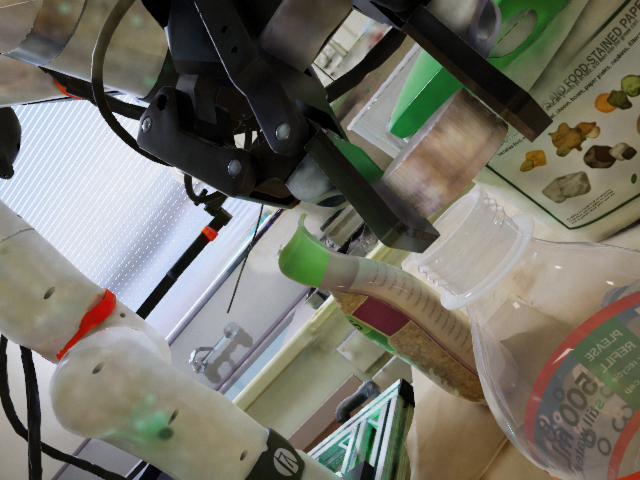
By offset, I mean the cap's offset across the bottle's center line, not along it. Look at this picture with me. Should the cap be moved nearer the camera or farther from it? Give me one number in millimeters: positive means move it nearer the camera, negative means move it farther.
-1.8 mm

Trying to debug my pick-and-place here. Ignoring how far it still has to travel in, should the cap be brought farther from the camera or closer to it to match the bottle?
Farther

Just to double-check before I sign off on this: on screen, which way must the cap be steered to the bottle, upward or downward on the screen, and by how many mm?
Downward, 13.1 mm
